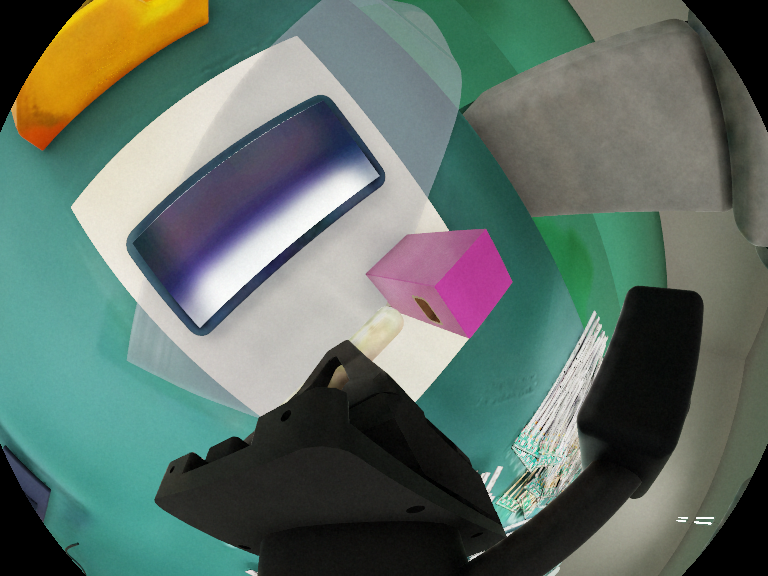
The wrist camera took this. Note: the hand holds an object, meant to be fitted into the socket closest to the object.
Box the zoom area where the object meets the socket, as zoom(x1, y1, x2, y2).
zoom(310, 210, 510, 410)
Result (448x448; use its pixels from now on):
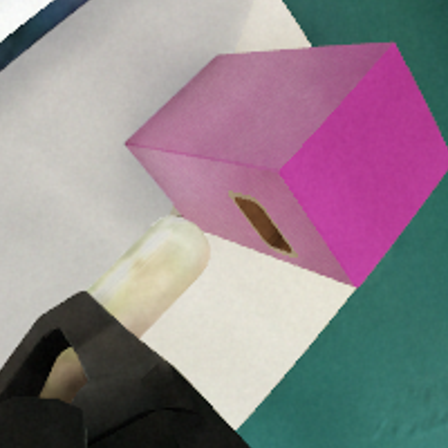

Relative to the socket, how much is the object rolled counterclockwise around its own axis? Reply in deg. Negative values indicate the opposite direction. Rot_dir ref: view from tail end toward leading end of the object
-7

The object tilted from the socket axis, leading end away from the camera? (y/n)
Yes

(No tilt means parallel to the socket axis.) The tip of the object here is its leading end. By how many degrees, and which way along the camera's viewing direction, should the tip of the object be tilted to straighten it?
4° toward the camera

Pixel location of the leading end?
[196, 230]

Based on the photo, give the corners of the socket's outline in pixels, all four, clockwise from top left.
[230, 195], [257, 202], [295, 255], [267, 245]

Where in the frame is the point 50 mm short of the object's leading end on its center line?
[53, 373]

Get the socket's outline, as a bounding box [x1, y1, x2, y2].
[230, 195, 295, 255]

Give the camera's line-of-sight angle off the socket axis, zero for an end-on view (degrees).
72°

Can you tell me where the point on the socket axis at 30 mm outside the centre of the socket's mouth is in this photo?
[184, 310]

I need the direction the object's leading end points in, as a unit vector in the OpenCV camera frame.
[0.68, -0.65, 0.32]

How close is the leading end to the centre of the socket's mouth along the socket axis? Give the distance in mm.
13.0 mm

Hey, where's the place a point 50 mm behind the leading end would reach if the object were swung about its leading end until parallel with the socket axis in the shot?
[56, 375]

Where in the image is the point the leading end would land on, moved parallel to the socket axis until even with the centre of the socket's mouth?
[230, 194]
